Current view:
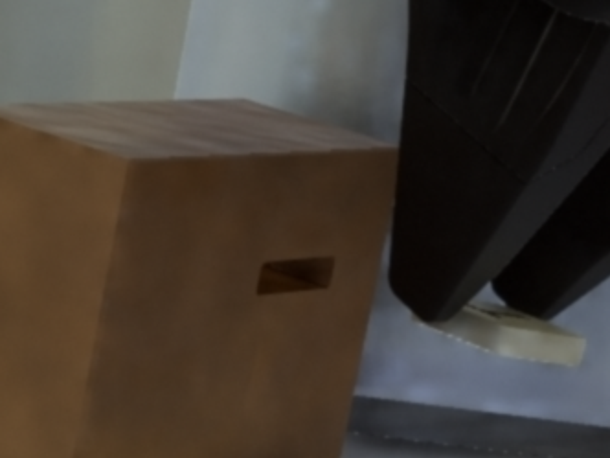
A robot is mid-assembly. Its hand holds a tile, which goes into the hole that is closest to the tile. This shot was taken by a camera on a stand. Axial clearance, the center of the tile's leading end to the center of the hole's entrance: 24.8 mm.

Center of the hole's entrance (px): (296,275)
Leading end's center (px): (452,310)
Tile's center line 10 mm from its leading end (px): (499,329)
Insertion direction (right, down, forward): [-0.75, -0.28, 0.60]
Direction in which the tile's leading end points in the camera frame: [-0.61, -0.27, 0.74]
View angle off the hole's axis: 57.6 degrees
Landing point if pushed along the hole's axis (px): (318,266)

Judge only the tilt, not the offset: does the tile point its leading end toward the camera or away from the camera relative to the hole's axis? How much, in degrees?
Away, 11.6 degrees

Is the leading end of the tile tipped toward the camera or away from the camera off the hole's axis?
Away

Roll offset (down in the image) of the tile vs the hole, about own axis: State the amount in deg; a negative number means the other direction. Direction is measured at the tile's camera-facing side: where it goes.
-6.5

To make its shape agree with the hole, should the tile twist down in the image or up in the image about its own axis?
Down

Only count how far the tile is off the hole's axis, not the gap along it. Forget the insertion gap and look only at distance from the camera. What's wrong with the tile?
Too far from the camera.

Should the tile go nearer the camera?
Yes

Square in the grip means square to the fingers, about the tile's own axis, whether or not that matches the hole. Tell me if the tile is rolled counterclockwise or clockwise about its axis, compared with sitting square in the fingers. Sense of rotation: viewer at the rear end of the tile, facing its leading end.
Clockwise
